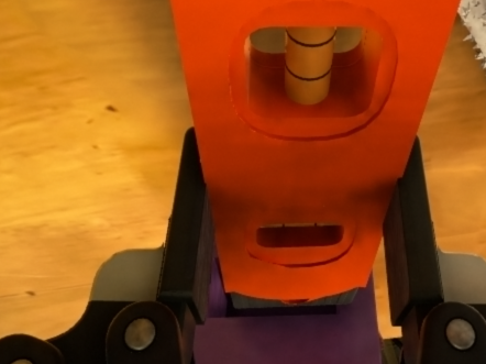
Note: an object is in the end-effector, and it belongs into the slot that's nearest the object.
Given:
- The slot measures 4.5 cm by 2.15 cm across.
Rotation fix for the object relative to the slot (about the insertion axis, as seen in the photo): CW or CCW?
CW
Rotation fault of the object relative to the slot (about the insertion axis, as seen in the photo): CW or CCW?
CCW
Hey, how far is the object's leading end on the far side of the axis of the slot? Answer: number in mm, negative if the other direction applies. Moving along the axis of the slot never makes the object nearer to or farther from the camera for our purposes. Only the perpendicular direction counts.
-5.2
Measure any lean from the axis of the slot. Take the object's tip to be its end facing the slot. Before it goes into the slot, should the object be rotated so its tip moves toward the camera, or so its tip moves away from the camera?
It should be rotated so its tip moves toward the camera.
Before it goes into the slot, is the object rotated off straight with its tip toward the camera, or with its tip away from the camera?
It's rotated with its tip away from the camera.
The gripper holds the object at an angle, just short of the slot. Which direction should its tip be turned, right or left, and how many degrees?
Right, 3 degrees
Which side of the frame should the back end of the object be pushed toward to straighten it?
Left
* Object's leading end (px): [292, 294]
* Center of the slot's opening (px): [274, 284]
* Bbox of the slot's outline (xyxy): [206, 254, 341, 318]
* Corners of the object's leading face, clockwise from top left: [234, 284], [349, 280], [351, 305], [233, 310]
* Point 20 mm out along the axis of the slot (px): [270, 258]
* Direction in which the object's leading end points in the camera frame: [-0.06, 0.65, 0.76]
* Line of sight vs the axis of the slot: 24°
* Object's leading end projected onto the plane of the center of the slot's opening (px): [293, 296]
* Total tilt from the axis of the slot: 5°
